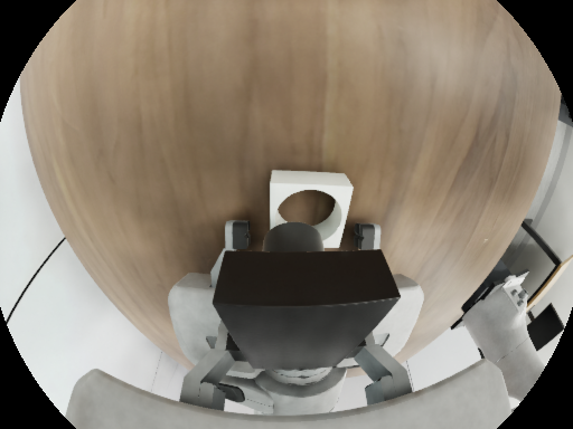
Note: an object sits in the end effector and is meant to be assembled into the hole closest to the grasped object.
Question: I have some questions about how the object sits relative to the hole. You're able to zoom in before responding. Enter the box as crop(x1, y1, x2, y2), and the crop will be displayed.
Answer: crop(110, 150, 370, 410)
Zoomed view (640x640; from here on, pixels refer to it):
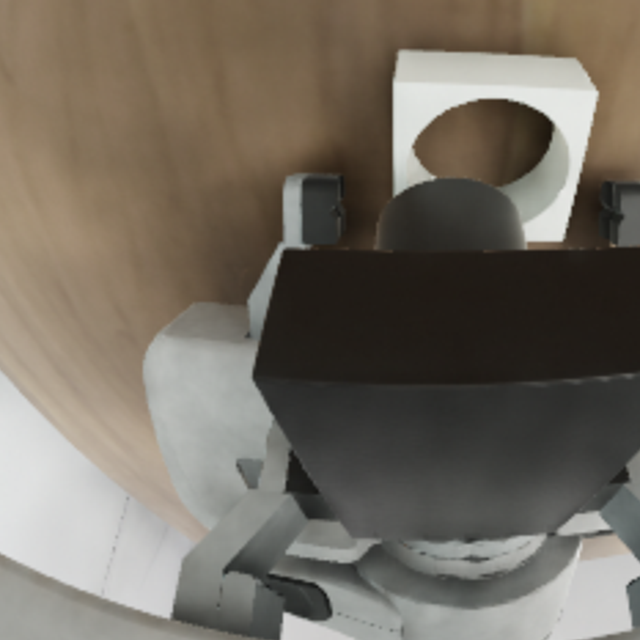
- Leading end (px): (449, 232)
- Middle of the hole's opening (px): (489, 171)
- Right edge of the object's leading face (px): (522, 225)
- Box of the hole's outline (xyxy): [407, 98, 569, 233]
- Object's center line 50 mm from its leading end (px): (459, 422)
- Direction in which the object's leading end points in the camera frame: [-0.01, -0.60, 0.80]
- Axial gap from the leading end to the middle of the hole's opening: 9.6 mm
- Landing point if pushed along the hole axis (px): (448, 208)
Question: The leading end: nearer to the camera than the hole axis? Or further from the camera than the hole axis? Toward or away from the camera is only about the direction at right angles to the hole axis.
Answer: Further
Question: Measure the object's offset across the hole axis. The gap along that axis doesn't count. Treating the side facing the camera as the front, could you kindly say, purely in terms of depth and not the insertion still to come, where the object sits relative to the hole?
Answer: Behind it
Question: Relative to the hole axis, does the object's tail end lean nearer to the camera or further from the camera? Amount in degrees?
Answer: Further, 3°
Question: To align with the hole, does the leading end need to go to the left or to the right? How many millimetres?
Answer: Right, 11.2 mm
